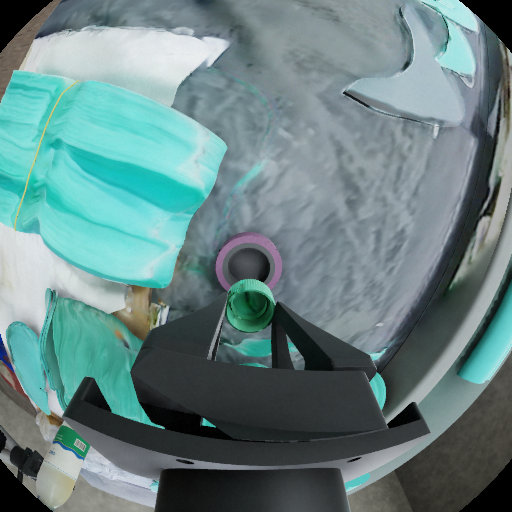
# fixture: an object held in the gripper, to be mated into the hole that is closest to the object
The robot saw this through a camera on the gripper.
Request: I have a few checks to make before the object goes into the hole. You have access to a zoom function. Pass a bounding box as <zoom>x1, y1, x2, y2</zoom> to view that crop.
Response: <zoom>180, 220, 310, 350</zoom>
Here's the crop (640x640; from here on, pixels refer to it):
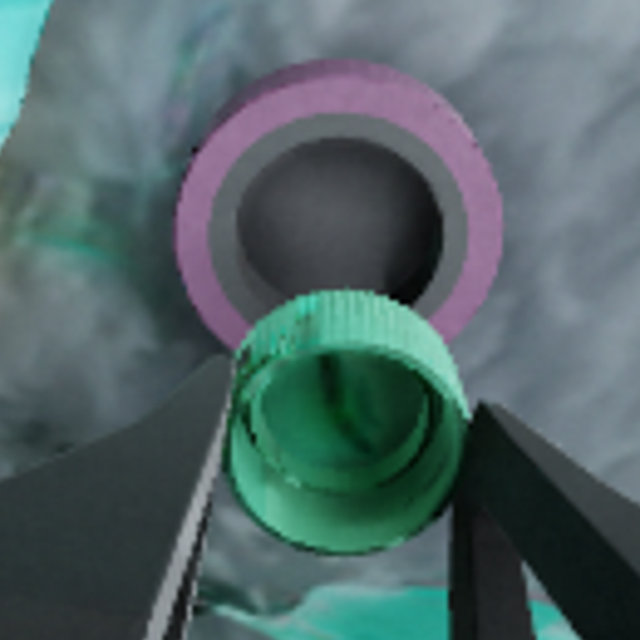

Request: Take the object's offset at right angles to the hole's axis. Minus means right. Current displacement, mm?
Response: 1.8 mm

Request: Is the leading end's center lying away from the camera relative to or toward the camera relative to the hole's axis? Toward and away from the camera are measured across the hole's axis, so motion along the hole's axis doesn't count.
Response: Away

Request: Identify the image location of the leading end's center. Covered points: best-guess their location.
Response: [341, 394]

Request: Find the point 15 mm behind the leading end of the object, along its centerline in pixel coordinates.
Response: [345, 447]

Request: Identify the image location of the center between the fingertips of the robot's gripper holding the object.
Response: [347, 421]

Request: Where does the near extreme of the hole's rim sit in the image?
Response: [329, 137]

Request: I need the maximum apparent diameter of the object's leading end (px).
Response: 231 px

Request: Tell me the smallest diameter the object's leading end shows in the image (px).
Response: 206 px

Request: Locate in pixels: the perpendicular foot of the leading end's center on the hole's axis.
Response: [348, 328]

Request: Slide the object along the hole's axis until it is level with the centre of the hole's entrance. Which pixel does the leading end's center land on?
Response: [333, 296]

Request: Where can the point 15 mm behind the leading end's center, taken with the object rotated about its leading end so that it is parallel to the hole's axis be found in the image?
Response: [346, 452]
